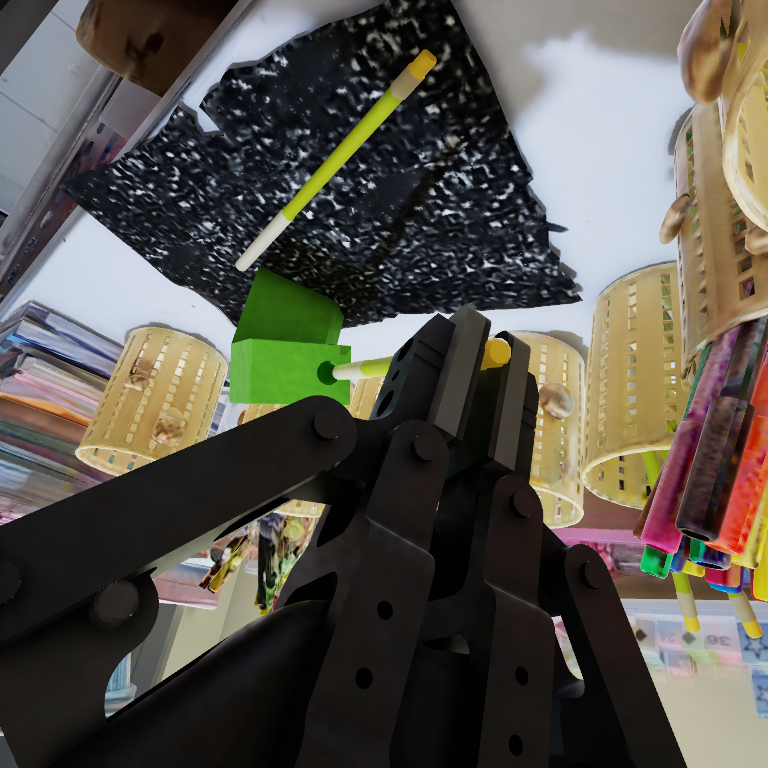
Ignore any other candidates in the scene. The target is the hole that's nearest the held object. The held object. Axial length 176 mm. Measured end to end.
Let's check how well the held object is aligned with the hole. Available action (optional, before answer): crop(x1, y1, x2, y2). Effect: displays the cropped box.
crop(280, 320, 380, 420)
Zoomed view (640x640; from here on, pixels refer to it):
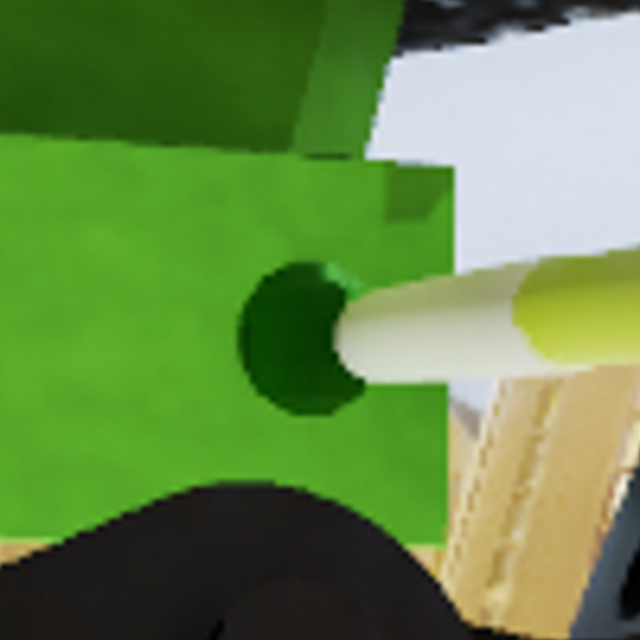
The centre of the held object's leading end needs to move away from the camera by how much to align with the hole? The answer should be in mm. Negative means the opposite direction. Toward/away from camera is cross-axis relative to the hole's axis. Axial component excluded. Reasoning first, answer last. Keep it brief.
Leading end at (375, 337), hole at (311, 338)
Gap along the axis ≈ 4.4 mm
Pushed straight in, it lands at (353, 339)
Its miss has a component of 42.3 px farther from the camera
Scale that way ≈ 11.26 px/mm
Offset = 42.3 / 11.26 = 3.8 mm
=> -3.8
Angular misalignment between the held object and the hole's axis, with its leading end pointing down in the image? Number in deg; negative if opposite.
+1
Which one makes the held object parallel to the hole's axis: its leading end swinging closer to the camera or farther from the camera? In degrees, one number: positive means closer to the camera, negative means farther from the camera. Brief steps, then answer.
If it were straight, the held object would be seen about 24° from end-on
It's seen about 12° from end-on
Its back end leans 24 - 12 = 12° closer to the camera, so its leading end points farther from the camera
=> +12
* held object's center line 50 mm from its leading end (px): (523, 318)
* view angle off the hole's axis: 23°
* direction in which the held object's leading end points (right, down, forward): [-0.28, 0.01, 0.96]
